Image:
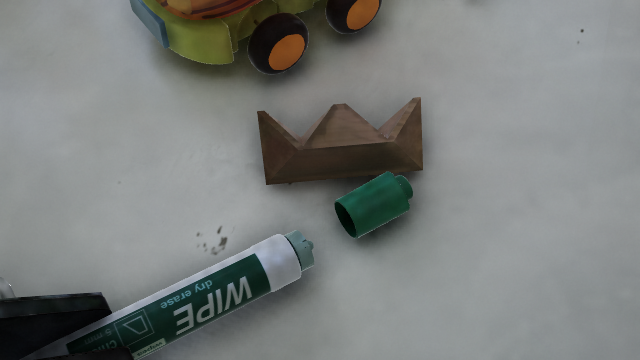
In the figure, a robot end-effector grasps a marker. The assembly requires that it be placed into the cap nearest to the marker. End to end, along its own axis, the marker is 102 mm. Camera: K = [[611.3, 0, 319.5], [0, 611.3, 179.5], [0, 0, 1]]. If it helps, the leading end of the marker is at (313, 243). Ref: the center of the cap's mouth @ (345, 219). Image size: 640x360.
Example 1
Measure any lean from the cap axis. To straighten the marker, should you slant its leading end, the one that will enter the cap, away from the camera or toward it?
toward
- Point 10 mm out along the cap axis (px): (322, 232)
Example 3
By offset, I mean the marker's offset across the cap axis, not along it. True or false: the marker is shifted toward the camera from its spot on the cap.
True
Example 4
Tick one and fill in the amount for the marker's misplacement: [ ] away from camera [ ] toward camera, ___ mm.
Toward camera, 4.2 mm
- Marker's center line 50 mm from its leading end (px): (181, 308)
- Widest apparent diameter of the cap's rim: 40 px
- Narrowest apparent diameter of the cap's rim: 11 px
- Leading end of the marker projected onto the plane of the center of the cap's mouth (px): (350, 222)
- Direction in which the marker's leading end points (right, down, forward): [0.85, -0.39, 0.34]
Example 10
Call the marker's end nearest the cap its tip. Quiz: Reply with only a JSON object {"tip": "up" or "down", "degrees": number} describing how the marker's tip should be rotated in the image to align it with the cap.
{"tip": "up", "degrees": 3}
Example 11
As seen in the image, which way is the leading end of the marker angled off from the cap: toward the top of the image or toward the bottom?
bottom
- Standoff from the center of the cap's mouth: 16.0 mm
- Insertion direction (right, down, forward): [0.85, -0.45, 0.28]
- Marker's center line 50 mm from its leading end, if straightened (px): (184, 315)
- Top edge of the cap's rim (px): (335, 202)
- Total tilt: 5 degrees
